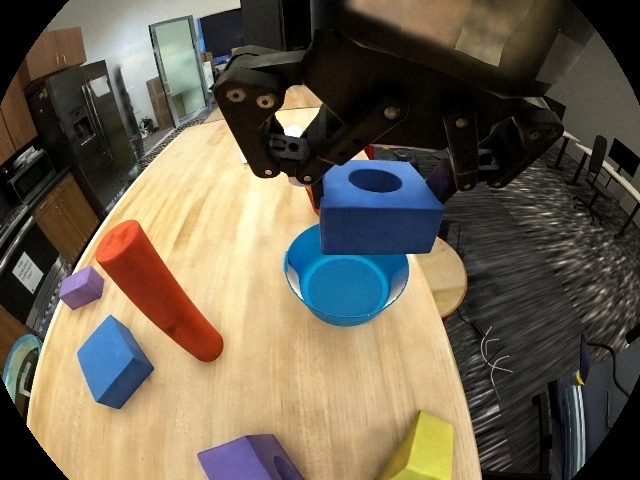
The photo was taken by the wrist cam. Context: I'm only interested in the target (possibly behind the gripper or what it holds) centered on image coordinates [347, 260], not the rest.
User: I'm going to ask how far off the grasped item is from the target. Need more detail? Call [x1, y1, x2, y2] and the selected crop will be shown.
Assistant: [150, 130, 450, 430]
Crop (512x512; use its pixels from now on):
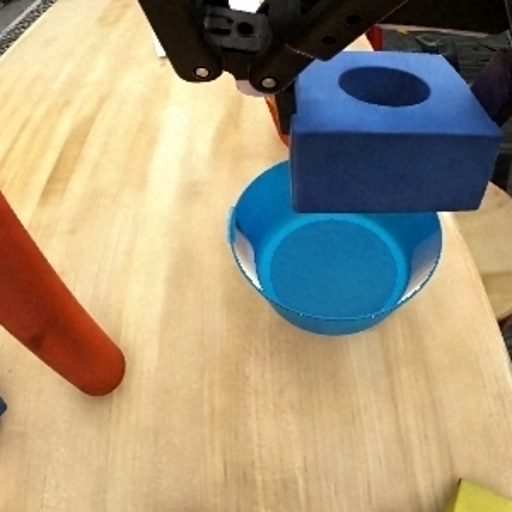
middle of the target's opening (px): [337, 222]
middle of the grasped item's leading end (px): [373, 157]
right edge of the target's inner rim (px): [440, 234]
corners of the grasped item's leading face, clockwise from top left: [289, 115], [431, 117], [480, 214], [287, 216]
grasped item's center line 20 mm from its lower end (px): [378, 119]
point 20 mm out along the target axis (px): [339, 198]
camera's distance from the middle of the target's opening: 22.7 cm
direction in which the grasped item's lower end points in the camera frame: [0.01, 0.78, 0.63]
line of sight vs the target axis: 39 degrees
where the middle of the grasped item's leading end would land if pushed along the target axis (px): [362, 231]
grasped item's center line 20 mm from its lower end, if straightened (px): [378, 122]
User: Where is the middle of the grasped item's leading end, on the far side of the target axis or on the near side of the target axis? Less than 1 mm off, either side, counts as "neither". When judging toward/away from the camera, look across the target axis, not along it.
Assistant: near side
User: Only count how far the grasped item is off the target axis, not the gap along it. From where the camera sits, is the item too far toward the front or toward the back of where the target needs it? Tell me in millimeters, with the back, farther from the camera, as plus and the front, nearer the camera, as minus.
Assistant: -3.8 mm
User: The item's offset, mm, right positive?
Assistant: 14.3 mm
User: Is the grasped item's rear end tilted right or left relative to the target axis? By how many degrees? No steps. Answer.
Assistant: 0 degrees
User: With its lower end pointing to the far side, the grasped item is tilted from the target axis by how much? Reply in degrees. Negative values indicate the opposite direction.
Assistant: -7
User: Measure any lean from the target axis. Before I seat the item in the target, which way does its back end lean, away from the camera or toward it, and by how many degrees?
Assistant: Away from the camera, by 7 degrees.
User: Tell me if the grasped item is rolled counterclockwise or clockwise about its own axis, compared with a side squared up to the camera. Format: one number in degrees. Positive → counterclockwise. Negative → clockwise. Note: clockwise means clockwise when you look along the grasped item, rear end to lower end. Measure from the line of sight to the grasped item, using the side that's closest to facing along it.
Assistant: 14
